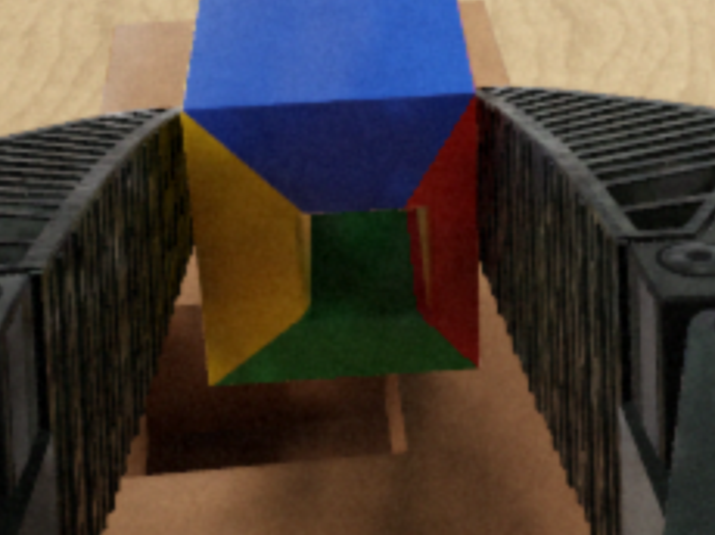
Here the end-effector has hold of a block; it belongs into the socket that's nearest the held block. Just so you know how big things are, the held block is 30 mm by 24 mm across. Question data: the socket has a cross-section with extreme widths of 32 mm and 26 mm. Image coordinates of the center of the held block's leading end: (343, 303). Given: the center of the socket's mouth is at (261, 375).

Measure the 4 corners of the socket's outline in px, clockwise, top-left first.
(133, 309), (384, 288), (407, 451), (117, 478)
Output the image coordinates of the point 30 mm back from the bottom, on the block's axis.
(330, 86)
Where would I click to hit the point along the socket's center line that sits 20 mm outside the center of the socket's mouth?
(252, 240)
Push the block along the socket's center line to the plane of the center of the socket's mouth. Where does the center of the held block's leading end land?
(345, 360)
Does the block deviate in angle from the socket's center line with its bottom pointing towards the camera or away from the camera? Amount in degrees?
Towards, 1.3 degrees
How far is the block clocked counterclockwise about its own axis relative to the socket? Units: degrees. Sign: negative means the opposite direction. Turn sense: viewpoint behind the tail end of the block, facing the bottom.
-2.8
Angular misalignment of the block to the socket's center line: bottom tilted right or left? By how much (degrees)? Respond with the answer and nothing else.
Right, 0.8 degrees
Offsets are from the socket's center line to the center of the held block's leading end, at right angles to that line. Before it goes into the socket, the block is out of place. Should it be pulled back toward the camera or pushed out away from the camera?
Pulled back
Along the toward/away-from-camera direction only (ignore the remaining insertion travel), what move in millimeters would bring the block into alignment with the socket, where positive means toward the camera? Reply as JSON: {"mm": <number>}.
{"mm": 1.3}
